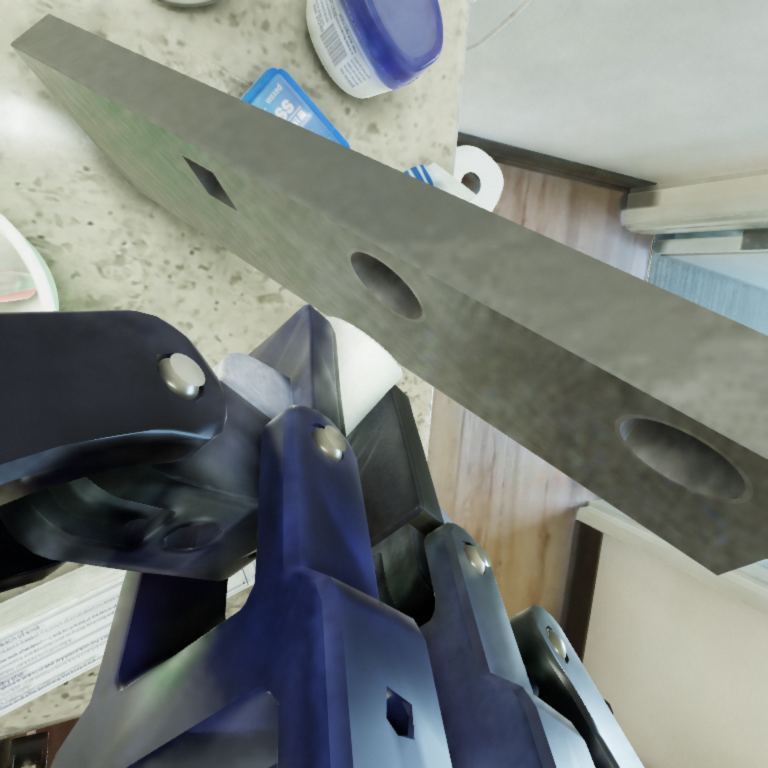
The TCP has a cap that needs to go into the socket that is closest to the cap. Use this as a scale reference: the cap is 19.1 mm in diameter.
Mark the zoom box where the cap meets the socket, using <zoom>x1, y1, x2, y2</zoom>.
<zoom>300, 150, 560, 410</zoom>
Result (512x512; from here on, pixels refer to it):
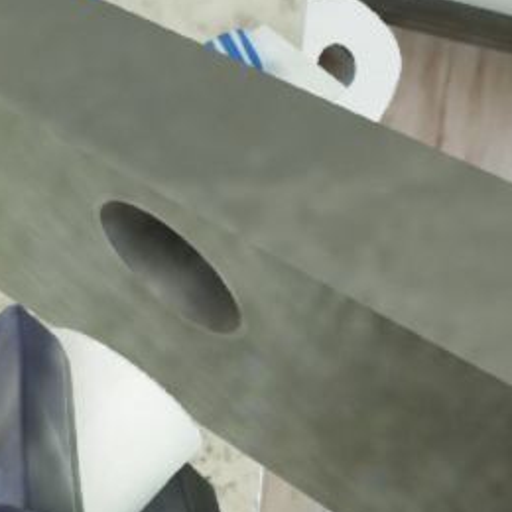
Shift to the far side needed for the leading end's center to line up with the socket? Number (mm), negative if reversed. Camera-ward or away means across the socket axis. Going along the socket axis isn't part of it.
6
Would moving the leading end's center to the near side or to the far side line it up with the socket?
far side
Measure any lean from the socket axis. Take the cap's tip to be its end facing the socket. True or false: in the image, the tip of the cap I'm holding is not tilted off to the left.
False
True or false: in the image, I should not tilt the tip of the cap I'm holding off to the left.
True
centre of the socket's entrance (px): (169, 270)
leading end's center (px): (127, 385)
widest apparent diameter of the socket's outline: 183 px
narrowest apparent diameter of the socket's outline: 61 px
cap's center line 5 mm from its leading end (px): (98, 424)
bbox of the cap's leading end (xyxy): [52, 324, 204, 443]
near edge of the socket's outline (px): (190, 243)
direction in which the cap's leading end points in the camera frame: [0.59, -0.79, 0.18]
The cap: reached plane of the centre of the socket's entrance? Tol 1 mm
no
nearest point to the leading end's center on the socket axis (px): (84, 363)
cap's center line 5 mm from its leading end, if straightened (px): (95, 422)
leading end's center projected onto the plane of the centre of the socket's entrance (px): (216, 286)
